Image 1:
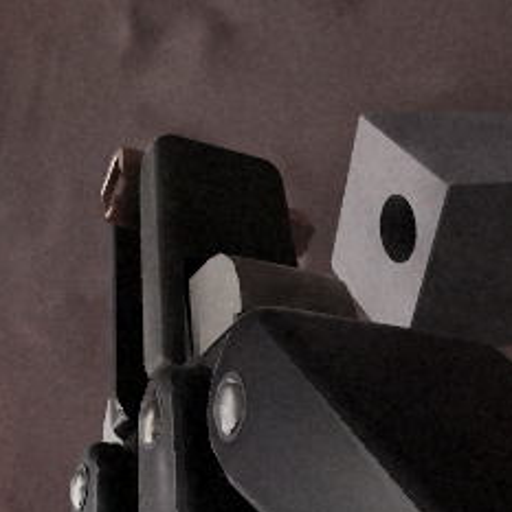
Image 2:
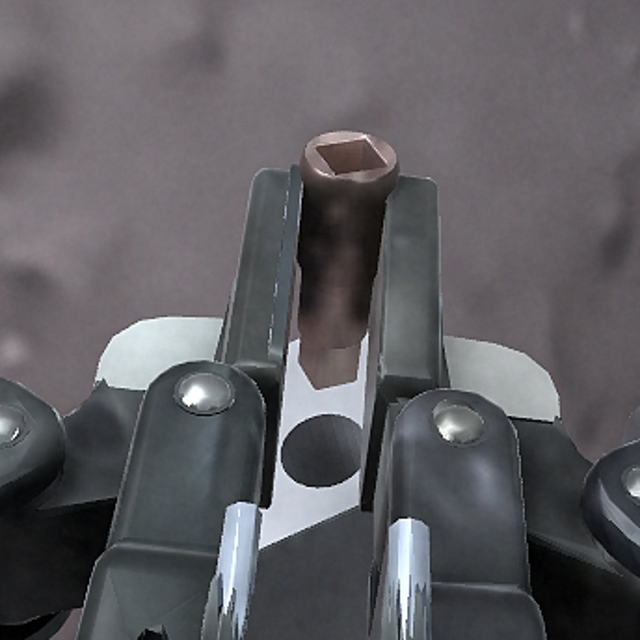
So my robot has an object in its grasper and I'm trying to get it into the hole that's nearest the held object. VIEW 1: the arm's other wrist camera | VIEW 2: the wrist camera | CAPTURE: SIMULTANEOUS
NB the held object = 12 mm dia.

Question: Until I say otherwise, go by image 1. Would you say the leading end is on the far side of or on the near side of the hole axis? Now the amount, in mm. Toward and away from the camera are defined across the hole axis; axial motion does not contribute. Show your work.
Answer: Image 1: leading end at (303, 235), hole at (397, 228)
Image 2: leading end at (327, 372), hole at (323, 450)
Let g be the gap along the axis, d the offset away from image 1's camera, and s the offset downward in image 1
s ≈ 0.0 mm
In image 1 it looks 15.6 mm out along the axis: 0.86 g + 0.51 d = 15.6
In image 2 it looks 3.4 mm across the axis (right is positive): -0.64 d - 0.77 s = 3.4
Solving: g = 21.3 mm, d = -5.3 mm
So: Near side, 5.3 mm
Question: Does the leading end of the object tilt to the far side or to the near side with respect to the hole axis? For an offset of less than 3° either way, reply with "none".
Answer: Far side
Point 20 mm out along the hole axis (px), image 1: (299, 235)
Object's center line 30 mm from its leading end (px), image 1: (136, 189)
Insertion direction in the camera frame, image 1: [0.94, -0.06, 0.34]
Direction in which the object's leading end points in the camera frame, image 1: [0.88, 0.24, 0.41]
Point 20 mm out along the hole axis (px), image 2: (297, 364)
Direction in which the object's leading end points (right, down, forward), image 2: [-0.06, 0.81, 0.58]
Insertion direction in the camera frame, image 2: [0.20, 0.69, 0.70]
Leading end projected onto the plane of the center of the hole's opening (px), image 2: (353, 465)
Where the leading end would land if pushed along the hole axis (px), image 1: (412, 227)
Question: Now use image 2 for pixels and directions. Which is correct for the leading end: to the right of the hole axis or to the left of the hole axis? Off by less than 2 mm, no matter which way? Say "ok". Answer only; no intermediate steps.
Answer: Right
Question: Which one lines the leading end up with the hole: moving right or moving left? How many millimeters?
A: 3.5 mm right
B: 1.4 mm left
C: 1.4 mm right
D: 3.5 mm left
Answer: D
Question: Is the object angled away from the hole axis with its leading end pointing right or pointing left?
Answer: Left
